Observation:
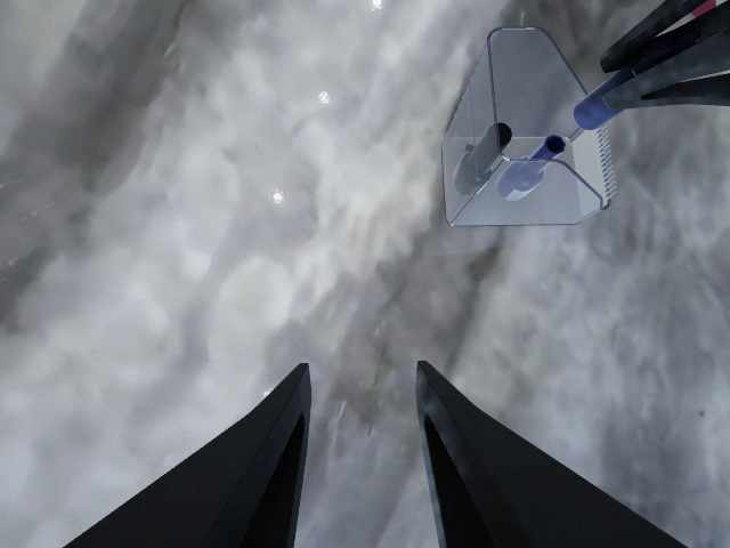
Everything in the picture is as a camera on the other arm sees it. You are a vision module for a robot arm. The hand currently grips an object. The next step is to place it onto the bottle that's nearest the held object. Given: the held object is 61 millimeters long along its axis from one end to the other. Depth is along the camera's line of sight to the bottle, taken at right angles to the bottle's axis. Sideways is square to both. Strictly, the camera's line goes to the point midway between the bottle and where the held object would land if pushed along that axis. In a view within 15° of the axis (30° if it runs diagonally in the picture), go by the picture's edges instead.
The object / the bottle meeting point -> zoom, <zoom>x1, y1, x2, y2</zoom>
<zoom>510, 70, 630, 190</zoom>
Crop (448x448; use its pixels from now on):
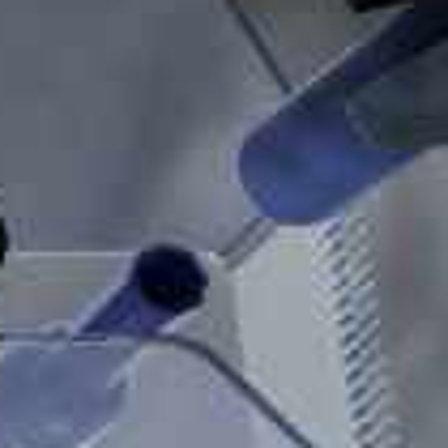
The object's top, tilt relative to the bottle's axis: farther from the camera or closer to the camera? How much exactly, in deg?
1° farther
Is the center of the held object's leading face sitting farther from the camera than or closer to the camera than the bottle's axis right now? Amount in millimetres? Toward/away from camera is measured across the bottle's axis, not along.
1.3 mm farther
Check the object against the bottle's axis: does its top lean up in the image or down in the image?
Down
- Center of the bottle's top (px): (168, 280)
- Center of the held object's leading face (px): (293, 169)
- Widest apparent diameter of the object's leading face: 121 px
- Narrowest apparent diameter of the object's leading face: 105 px
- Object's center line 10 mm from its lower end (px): (339, 135)
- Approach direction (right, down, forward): [-0.02, 0.17, 0.99]
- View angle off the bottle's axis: 40°
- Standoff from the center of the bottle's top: 35.0 mm
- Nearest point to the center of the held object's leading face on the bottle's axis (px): (283, 169)
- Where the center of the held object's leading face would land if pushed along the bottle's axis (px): (178, 280)
